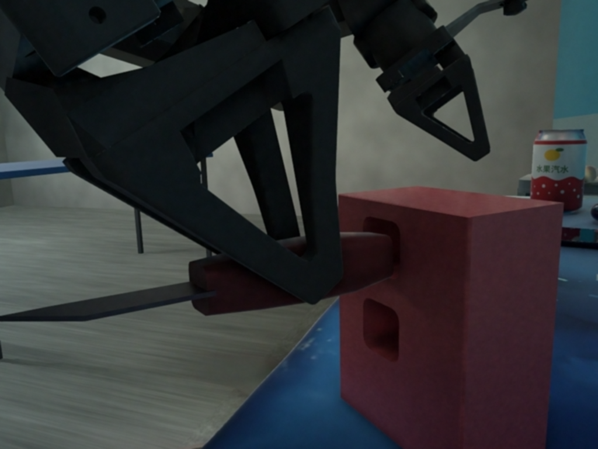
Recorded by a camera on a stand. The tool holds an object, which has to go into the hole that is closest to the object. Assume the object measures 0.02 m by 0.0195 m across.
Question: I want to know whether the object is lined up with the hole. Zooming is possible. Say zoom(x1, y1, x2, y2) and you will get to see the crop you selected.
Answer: zoom(190, 120, 480, 410)
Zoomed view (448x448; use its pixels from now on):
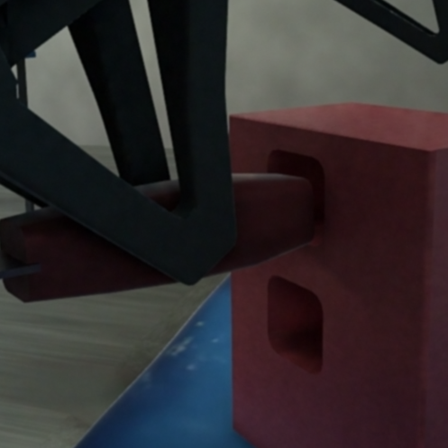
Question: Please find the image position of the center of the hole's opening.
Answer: (294, 196)
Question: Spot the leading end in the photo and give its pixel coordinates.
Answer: (290, 208)
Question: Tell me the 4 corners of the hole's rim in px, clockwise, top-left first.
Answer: (267, 146), (325, 159), (324, 250), (267, 228)
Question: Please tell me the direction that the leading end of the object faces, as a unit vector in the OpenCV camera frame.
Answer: [0.85, -0.11, 0.52]
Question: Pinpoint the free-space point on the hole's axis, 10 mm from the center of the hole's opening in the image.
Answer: (260, 202)
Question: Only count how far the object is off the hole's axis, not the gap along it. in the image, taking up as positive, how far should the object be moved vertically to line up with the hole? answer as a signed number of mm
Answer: +2.6 mm
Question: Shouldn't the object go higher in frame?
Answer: Yes
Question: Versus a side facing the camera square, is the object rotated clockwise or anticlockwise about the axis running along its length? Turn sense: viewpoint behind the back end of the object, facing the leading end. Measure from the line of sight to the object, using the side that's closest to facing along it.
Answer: Clockwise
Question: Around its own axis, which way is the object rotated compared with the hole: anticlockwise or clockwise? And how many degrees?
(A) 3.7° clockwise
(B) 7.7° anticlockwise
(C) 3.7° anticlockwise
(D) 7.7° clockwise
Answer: C
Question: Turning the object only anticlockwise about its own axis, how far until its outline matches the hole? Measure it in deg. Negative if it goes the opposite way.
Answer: -3.7
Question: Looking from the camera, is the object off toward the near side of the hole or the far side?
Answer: Near side
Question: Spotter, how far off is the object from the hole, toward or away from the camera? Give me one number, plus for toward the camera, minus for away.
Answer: +1.6 mm
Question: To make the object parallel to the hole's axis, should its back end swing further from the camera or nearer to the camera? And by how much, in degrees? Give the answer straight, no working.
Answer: 2.8° further
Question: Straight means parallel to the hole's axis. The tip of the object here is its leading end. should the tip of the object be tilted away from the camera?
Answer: no
